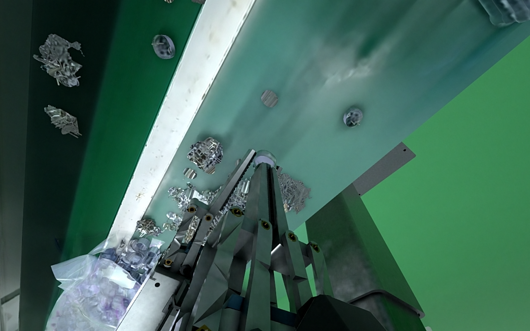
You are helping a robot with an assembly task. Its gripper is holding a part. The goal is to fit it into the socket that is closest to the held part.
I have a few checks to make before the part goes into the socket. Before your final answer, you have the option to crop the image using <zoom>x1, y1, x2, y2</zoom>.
<zoom>200, 120, 300, 220</zoom>
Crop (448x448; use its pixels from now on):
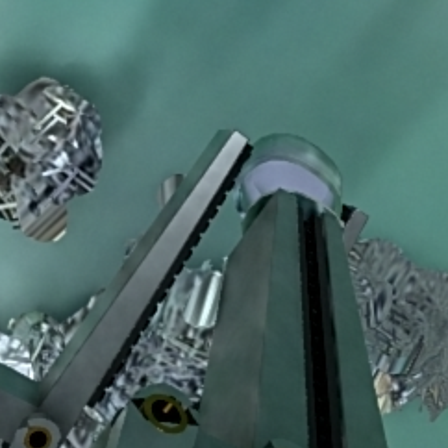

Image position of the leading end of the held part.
(293, 231)

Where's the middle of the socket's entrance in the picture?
(287, 202)

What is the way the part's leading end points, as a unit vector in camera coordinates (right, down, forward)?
[-0.02, -0.50, 0.87]

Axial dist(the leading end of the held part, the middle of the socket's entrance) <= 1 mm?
no

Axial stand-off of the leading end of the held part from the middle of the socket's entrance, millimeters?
12.6 mm

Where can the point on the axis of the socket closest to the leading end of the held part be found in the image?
(283, 230)

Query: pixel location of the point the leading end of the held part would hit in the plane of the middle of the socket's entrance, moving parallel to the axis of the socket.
(295, 203)

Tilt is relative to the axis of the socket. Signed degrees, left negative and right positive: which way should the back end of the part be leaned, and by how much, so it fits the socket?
-4°
